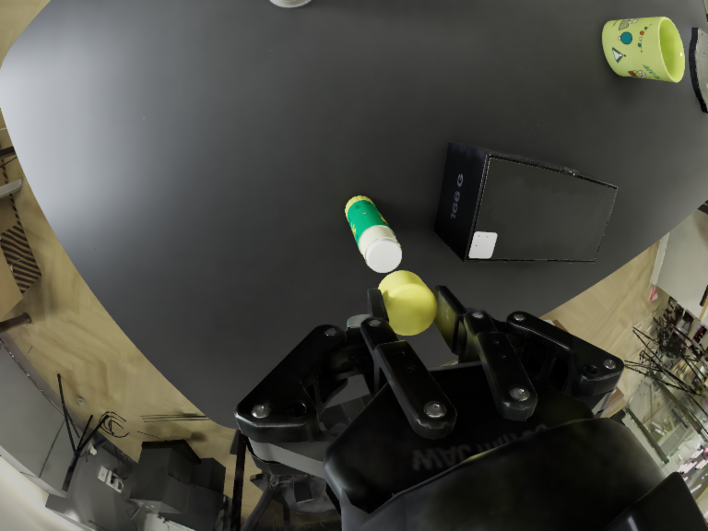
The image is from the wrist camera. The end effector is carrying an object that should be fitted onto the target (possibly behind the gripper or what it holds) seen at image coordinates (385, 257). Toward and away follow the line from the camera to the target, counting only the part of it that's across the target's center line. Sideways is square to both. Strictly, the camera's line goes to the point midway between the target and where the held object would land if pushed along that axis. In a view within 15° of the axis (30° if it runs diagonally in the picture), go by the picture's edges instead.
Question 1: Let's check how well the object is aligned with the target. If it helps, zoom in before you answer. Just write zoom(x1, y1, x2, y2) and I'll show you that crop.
zoom(340, 210, 480, 350)
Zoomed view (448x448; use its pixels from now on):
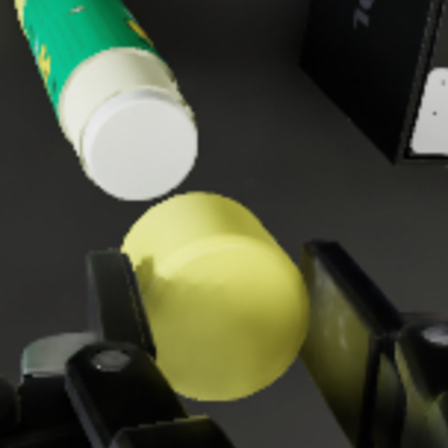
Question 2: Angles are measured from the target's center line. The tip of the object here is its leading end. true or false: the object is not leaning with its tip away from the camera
false
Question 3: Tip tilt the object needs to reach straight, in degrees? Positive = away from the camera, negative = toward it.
-16°
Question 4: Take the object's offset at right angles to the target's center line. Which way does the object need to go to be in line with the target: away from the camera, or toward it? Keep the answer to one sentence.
It needs to go toward the camera.
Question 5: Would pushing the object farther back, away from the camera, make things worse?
Yes
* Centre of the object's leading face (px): [195, 268]
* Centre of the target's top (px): [143, 151]
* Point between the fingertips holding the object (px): [212, 295]
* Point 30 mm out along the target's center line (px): [180, 221]
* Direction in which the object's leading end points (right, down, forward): [-0.03, -0.23, 0.97]
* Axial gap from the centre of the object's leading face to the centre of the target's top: 31 mm
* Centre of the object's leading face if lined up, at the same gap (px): [181, 224]
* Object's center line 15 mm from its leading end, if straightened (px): [217, 313]
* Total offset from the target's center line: 11 mm
